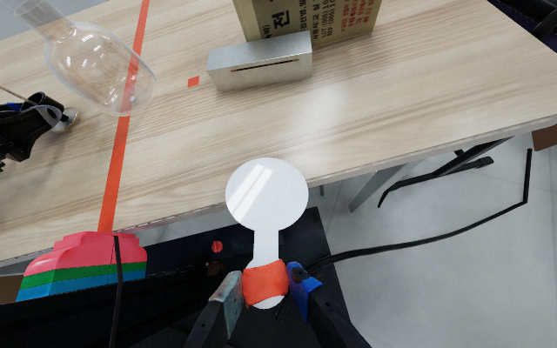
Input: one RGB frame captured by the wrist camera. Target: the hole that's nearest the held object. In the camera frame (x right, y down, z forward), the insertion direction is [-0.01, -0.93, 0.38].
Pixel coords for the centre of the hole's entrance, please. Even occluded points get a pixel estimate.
(263, 65)
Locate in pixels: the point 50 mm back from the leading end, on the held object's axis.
(267, 205)
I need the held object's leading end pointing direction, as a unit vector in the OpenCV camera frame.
[-0.01, -0.84, 0.54]
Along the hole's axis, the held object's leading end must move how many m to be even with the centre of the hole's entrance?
0.1306 m
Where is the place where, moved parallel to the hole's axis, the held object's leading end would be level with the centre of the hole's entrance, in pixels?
(269, 64)
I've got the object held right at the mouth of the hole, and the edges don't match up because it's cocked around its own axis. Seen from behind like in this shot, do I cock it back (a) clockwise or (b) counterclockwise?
b
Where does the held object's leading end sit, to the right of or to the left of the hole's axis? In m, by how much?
right, 0.0076 m
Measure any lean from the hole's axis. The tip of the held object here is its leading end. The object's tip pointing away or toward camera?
away
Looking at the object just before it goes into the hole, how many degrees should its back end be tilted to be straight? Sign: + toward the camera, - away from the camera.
-11°
